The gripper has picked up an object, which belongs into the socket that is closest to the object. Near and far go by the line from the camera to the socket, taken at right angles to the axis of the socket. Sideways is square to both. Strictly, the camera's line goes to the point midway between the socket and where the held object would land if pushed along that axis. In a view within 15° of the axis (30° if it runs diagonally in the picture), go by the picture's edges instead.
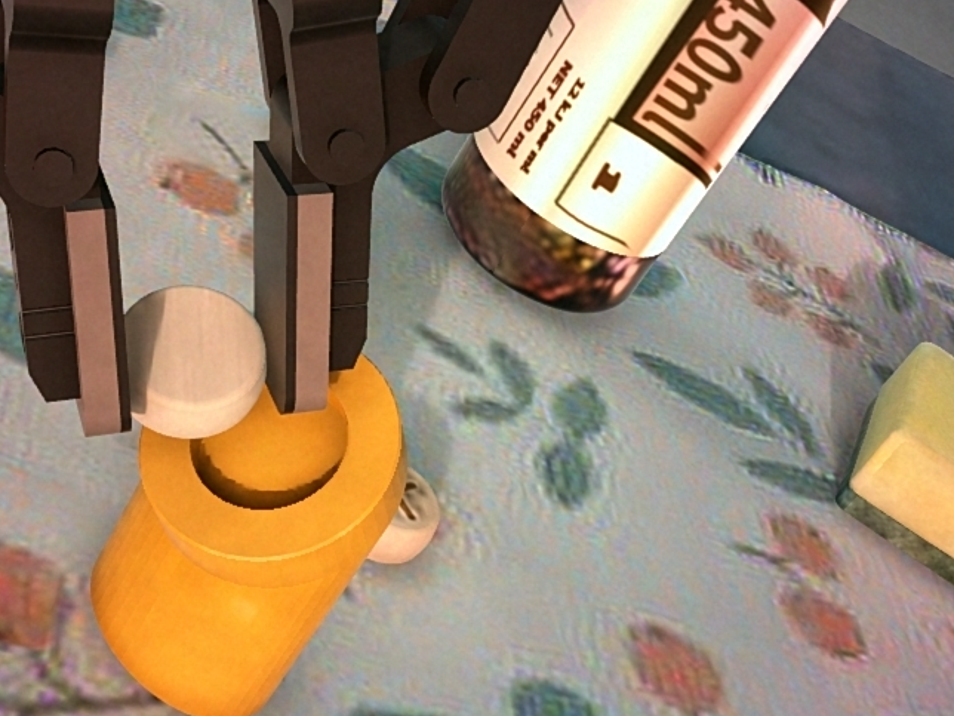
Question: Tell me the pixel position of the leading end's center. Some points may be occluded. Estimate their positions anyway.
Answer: [186, 378]

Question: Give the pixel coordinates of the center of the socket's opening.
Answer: [269, 437]

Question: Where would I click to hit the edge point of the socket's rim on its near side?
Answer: [295, 503]

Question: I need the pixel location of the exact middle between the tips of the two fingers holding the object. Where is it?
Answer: [195, 357]

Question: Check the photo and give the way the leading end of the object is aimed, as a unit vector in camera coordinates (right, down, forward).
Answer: [-0.21, 0.51, 0.84]

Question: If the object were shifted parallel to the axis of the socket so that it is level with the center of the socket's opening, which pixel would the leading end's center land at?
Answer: [194, 395]

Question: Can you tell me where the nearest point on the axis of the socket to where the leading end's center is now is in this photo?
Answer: [263, 420]

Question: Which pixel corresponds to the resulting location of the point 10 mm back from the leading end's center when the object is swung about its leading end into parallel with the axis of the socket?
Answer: [173, 345]

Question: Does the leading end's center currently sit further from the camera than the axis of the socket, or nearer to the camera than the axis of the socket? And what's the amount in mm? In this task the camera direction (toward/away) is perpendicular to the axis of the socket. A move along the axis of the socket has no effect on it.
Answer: further, 12 mm

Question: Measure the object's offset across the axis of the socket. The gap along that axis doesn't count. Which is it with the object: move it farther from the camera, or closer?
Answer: Move it closer to the camera, 12 mm.

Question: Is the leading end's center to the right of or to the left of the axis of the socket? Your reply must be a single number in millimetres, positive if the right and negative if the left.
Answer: -9

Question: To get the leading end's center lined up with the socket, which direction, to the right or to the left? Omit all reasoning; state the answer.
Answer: right

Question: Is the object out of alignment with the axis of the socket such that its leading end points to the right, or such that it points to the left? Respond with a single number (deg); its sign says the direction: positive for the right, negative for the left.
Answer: -15.5

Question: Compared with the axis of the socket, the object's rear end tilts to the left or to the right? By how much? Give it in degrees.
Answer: right, 15.5 deg

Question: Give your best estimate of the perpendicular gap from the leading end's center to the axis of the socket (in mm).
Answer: 15 mm
